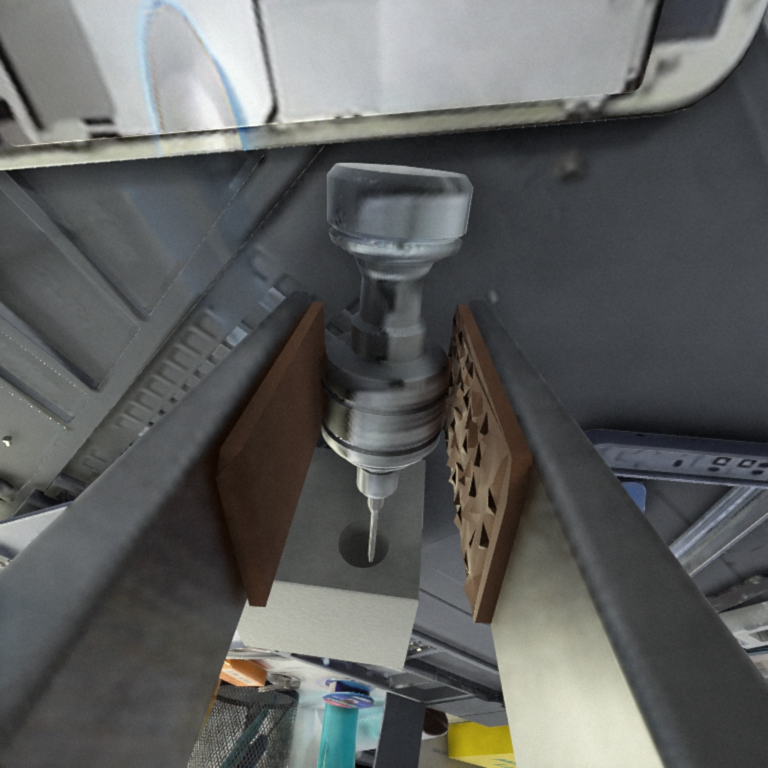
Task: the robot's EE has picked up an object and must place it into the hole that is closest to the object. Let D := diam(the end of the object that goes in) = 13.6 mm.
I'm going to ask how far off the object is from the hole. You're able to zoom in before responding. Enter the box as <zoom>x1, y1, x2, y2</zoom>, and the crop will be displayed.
<zoom>230, 390, 510, 670</zoom>
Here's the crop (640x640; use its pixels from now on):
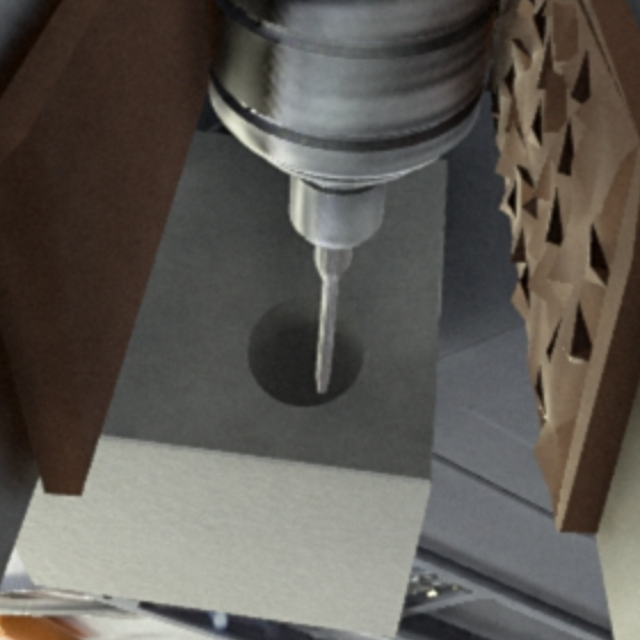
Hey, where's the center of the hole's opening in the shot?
(306, 349)
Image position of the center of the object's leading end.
(321, 391)
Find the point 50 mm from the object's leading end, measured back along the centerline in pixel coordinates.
(351, 24)
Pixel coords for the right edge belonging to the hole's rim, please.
(365, 350)
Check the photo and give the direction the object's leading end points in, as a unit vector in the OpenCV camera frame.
[-0.07, 0.86, 0.50]
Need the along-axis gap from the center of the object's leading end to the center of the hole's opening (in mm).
3.3 mm
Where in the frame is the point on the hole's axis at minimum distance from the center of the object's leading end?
(306, 335)
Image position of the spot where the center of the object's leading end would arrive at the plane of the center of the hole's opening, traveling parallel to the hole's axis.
(321, 404)
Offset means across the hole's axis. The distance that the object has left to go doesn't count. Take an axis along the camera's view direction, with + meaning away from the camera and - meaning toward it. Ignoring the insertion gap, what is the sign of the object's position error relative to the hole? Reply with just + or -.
-
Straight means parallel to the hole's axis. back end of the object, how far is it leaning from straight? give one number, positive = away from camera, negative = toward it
+12°
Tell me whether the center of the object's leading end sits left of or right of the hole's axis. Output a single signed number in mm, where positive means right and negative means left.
2.0
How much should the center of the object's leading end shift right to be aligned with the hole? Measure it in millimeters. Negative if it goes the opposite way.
-2.0
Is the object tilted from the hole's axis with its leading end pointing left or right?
Left
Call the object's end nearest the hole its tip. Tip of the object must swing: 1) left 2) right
2
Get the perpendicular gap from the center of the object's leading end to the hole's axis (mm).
7.0 mm
